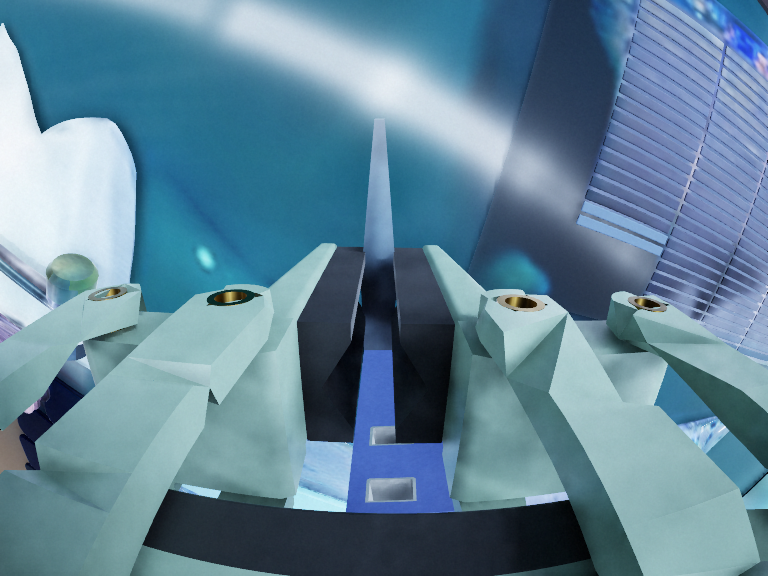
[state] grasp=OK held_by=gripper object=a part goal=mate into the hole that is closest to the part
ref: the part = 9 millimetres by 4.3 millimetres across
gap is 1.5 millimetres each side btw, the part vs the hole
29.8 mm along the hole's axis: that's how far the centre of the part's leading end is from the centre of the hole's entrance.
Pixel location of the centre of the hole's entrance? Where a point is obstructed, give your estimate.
(391,435)

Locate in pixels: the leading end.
(378,346)

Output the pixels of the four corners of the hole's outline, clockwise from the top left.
(373,427), (410,426), (411,442), (372,444)

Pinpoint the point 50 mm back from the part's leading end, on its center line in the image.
(379,168)

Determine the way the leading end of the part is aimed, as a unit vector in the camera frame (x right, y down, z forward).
[-0.01, 0.88, 0.47]

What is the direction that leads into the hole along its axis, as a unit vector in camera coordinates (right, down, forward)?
[0.08, 0.90, 0.43]

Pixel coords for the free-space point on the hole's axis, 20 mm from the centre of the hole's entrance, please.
(386,387)

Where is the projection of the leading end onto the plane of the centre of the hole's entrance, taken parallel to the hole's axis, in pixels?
(386,420)

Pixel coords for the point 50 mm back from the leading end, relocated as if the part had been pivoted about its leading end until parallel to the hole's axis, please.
(360,167)

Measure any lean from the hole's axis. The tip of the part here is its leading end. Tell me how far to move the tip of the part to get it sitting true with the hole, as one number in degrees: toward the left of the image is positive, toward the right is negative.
-5°

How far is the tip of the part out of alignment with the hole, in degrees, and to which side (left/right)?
5 degrees, left

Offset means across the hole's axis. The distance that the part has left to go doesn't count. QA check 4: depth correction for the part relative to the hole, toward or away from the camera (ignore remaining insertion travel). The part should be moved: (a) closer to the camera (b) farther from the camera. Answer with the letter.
a

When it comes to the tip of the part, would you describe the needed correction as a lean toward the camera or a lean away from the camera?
Toward

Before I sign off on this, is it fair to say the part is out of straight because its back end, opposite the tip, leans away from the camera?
No

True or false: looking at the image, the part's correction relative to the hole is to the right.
True

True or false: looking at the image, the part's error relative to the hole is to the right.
False
